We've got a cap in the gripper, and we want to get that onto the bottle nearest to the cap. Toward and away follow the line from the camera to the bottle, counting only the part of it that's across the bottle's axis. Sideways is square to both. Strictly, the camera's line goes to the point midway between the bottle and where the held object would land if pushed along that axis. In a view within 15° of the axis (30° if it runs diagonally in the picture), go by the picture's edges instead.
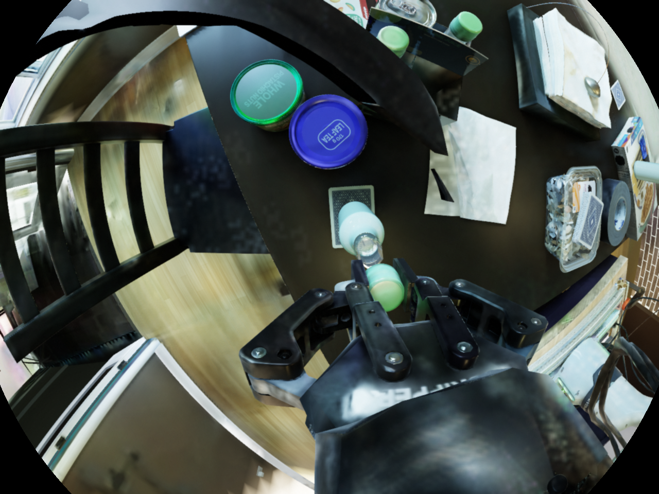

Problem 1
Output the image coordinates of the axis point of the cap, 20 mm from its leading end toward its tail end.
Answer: (385, 295)
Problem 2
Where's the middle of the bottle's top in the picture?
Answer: (370, 256)
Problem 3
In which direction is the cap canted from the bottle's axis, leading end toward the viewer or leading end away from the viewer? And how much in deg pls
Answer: toward, 1.2 degrees
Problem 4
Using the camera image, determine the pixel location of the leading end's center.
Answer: (379, 280)
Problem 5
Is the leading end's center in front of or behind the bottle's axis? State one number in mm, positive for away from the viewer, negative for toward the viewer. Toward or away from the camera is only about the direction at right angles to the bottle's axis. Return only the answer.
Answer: 6
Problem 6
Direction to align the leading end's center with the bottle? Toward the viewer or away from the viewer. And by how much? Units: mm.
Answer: toward, 6 mm
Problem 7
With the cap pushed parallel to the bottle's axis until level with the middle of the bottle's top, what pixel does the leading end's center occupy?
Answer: (373, 263)
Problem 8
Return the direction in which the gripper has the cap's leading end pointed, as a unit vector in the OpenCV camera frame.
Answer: [0.02, -0.32, 0.95]
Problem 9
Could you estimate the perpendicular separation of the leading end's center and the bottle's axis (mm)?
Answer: 6 mm
